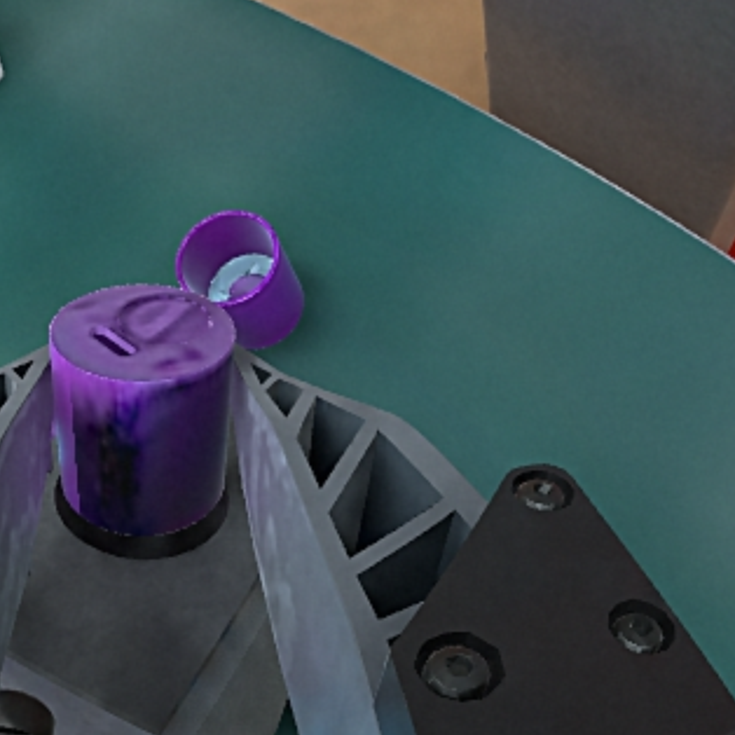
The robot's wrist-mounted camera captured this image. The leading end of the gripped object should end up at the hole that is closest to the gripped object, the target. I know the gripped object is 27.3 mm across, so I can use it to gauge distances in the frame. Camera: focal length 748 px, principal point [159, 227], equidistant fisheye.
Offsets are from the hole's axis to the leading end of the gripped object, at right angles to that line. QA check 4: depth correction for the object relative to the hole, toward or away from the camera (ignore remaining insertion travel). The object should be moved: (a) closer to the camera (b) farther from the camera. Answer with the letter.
a
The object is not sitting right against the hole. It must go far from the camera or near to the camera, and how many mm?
Near to the camera, by 2.4 mm.
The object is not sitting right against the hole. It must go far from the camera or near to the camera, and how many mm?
Near to the camera, by 2.4 mm.
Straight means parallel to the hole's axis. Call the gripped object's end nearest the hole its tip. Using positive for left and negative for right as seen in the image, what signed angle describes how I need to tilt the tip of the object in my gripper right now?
3°
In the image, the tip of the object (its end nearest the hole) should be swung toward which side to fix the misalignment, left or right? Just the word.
left
